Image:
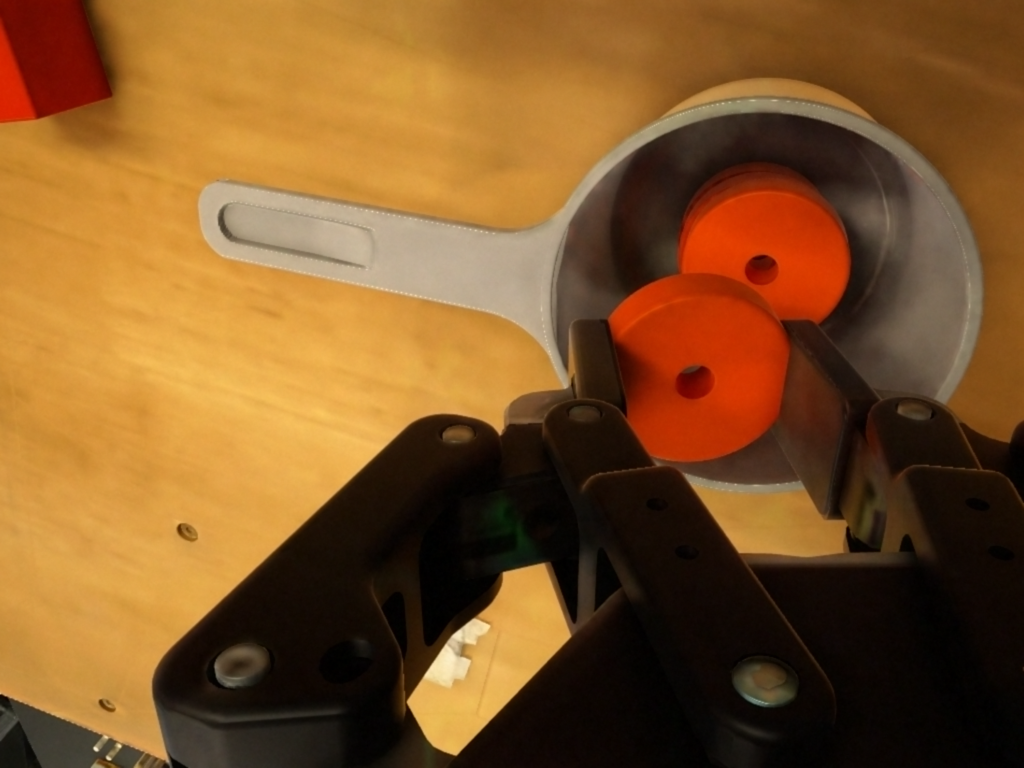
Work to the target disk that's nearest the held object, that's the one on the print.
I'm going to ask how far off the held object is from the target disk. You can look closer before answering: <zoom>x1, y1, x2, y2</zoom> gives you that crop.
<zoom>520, 50, 960, 490</zoom>
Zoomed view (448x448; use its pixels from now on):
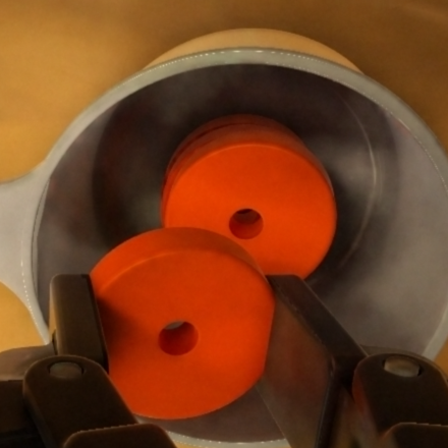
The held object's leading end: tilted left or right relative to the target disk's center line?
Left
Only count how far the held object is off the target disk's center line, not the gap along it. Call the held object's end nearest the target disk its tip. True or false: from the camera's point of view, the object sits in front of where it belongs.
False
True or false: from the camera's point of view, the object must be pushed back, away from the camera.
False
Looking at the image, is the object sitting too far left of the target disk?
Yes
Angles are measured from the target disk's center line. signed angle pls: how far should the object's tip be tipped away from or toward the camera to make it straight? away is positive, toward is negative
+2.5°
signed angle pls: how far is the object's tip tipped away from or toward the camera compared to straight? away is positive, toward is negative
-2.5°
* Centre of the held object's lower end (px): [170, 313]
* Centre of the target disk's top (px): [248, 223]
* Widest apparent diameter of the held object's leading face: 195 px
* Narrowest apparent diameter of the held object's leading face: 163 px
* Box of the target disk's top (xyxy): [164, 142, 336, 298]
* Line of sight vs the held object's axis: 31.4 degrees
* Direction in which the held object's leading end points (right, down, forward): [0.00, -0.52, 0.85]
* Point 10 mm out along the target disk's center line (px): [247, 240]
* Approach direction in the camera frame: [0.26, -0.46, 0.85]
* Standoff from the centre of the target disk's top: 38 mm
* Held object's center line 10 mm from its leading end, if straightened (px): [165, 336]
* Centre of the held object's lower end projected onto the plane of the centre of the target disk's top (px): [186, 240]
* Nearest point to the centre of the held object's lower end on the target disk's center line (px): [243, 296]
